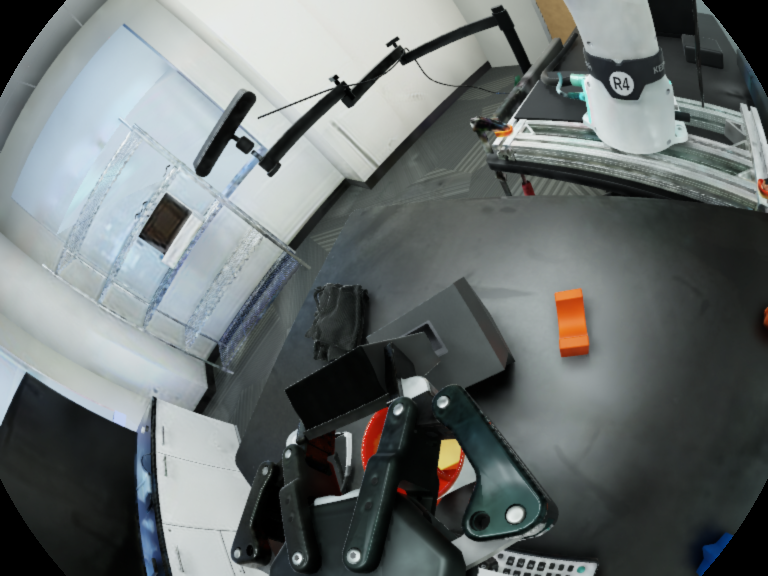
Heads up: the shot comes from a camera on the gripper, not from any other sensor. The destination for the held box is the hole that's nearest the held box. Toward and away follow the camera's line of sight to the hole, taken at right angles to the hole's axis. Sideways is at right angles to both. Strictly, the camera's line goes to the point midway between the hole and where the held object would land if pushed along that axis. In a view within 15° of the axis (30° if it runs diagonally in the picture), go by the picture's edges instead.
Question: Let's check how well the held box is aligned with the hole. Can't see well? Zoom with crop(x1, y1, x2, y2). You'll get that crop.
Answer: crop(260, 310, 470, 520)
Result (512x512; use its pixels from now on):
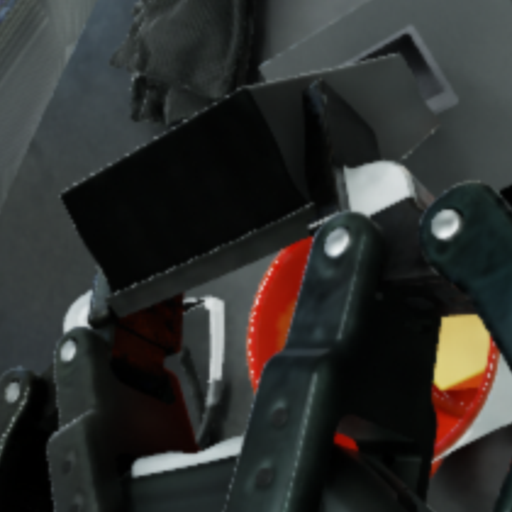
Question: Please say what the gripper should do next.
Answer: Swing the held box's rear end 5.0° down in the image and 15.4° away from the camera, pivoting on its leading end. Move the held box 3.3 mm up in the image. Then slide it straight in.
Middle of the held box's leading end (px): (358, 122)
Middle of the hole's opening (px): (373, 97)
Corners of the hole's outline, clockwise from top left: (301, 91), (408, 31), (451, 101), (341, 155)
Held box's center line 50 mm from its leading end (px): (310, 147)
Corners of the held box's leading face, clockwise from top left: (280, 120), (401, 50), (442, 123), (318, 190)
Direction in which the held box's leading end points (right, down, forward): [0.35, 0.09, 0.93]
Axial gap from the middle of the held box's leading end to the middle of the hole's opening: 20.3 mm
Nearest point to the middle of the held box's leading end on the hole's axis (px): (351, 117)
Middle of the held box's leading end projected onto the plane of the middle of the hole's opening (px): (380, 102)
